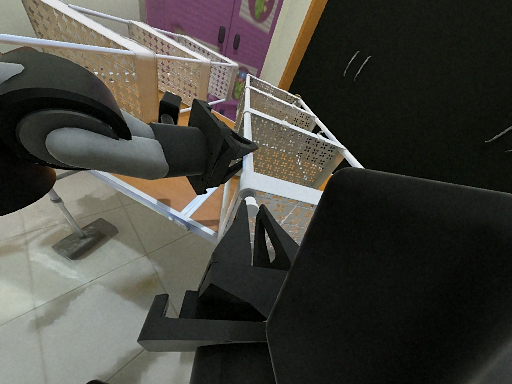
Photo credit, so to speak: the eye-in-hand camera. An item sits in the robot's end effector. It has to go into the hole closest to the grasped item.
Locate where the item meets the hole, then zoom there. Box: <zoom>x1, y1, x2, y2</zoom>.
<zoom>190, 150, 290, 250</zoom>
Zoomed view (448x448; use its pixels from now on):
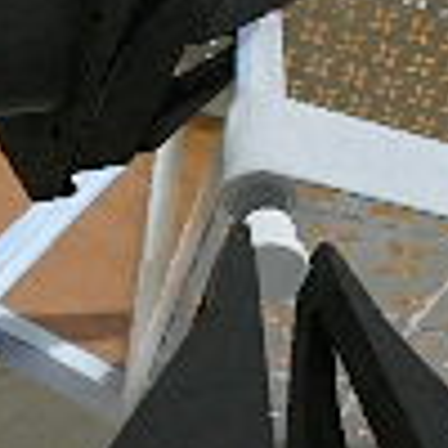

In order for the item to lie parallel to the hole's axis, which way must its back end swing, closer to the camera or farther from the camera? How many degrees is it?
7 degrees farther
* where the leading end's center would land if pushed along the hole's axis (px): (266, 203)
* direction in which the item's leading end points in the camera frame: [-0.05, -0.60, 0.80]
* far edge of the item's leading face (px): (267, 247)
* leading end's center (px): (267, 227)

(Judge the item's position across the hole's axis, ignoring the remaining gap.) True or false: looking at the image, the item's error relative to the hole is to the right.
True

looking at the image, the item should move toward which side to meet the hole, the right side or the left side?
the left side
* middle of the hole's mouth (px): (259, 201)
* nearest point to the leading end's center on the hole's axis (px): (259, 226)
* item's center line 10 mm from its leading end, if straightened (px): (267, 259)
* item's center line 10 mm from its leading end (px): (268, 255)
